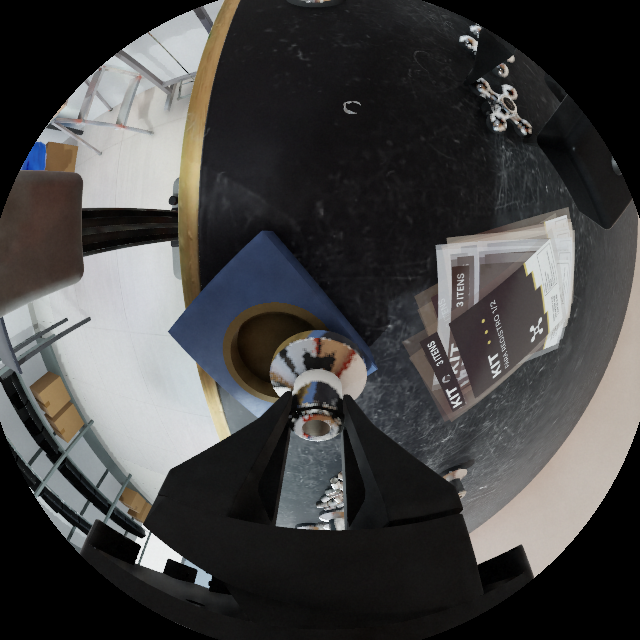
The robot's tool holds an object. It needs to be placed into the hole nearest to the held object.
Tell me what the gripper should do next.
Swing the object's back end 5° toward the viewer, pivoting on its leading end. Move the object 25.1 mm to the left. Then push it straight in.
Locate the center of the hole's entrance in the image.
x=278, y=359
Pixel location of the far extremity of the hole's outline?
x=275, y=397
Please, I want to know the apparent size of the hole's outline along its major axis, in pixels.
100 px
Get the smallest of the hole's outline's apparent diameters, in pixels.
85 px
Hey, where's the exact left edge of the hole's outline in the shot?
x=230, y=351
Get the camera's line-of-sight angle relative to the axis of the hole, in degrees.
32°
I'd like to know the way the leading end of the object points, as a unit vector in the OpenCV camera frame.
[0.02, -0.44, 0.90]
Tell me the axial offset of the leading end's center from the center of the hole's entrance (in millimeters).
5.9 mm
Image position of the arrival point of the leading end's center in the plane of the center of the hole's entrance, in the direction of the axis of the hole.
x=318, y=366
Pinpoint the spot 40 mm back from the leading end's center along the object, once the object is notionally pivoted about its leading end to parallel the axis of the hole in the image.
x=318, y=419
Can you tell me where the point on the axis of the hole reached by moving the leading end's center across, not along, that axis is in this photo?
x=276, y=364
